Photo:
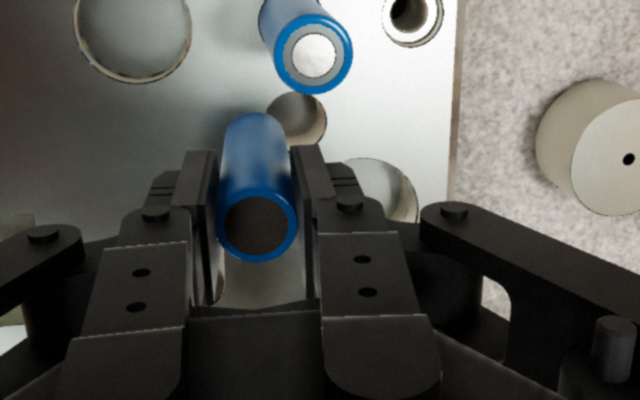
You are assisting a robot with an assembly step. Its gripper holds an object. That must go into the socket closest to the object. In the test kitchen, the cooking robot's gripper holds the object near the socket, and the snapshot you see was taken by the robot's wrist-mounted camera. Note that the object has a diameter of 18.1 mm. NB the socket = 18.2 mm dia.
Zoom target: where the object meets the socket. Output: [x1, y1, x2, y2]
[150, 70, 380, 300]
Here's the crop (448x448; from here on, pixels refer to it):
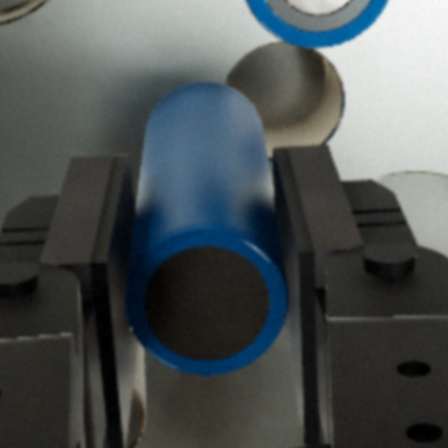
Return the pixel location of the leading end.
(204, 136)
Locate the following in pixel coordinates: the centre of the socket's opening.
(283, 102)
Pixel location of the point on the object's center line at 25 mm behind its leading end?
(205, 190)
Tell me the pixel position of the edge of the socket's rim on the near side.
(267, 46)
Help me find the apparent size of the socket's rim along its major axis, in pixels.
119
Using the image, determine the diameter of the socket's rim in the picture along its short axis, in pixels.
113
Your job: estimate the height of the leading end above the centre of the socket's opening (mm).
2.0
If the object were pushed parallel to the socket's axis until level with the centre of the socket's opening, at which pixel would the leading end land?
(204, 132)
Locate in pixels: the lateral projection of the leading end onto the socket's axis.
(284, 106)
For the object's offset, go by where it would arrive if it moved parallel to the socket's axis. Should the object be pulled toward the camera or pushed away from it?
pulled
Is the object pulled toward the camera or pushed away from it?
pushed
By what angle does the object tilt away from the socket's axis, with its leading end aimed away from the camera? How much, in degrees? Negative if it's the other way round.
2
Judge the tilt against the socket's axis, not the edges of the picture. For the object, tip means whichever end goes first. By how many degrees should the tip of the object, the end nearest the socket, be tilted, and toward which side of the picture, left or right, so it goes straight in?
3° to the left
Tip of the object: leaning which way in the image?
Right
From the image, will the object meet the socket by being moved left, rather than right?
No
